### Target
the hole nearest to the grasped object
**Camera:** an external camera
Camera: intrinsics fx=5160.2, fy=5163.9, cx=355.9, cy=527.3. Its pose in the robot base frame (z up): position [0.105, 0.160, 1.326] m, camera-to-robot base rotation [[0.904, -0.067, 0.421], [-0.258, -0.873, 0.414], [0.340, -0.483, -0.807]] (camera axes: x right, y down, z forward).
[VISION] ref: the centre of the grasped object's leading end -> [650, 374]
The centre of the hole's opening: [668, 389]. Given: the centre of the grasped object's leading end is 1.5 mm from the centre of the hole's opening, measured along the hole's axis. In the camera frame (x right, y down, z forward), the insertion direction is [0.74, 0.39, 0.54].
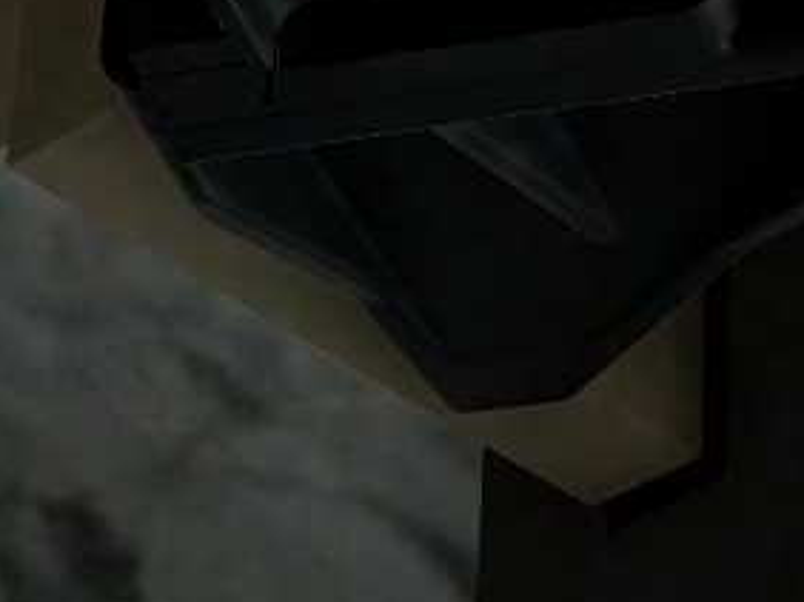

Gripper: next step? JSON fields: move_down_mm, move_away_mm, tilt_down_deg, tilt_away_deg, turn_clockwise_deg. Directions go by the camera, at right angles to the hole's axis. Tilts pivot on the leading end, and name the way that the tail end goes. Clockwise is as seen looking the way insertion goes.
{"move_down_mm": 0.4, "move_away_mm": -1.7, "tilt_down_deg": 1, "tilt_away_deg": 2, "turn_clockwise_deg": -1}

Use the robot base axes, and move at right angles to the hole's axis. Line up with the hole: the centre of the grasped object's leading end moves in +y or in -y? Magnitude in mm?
1.5 mm -y

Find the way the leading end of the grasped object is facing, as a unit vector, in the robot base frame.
[0.86, -0.29, -0.42]

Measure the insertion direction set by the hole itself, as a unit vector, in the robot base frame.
[0.88, -0.31, -0.37]
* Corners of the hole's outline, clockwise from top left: [613, 308], [730, 242], [726, 473], [605, 537]
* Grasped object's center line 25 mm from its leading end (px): [468, 263]
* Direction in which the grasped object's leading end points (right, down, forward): [0.71, 0.40, 0.58]
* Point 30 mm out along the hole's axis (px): [439, 258]
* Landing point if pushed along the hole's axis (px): [661, 380]
